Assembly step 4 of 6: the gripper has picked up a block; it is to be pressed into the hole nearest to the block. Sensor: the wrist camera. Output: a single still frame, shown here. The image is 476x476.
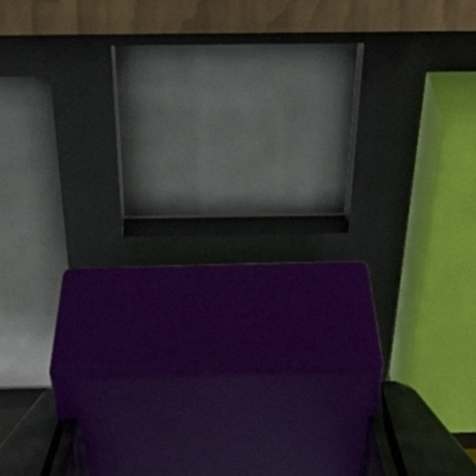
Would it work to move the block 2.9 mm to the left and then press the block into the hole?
Not yet. That move goes the wrong way. Swing the block's back end 6° nearer to the camera, pivoting on its leading end. Move the block 2.9 mm to the right. Then guide it straight in.
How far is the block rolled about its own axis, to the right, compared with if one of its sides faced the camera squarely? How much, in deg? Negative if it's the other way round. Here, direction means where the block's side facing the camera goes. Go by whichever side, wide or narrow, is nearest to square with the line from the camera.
-1
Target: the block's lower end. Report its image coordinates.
(218, 354)
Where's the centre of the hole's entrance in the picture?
(236, 145)
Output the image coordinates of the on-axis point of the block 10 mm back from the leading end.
(219, 451)
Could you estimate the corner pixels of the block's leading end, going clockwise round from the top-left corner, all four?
(62, 264), (368, 256), (351, 431), (90, 438)
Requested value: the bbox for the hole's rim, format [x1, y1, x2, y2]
[109, 42, 365, 237]
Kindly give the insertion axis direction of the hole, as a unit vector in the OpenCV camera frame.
[-0.03, -0.50, 0.86]
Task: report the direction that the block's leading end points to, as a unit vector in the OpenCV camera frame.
[-0.02, -0.59, 0.81]
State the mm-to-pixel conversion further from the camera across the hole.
6.4
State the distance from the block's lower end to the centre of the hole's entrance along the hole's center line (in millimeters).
33.1 mm
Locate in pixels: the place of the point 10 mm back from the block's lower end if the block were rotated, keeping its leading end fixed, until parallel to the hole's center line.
(220, 444)
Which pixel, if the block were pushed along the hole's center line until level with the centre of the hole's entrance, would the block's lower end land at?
(213, 142)
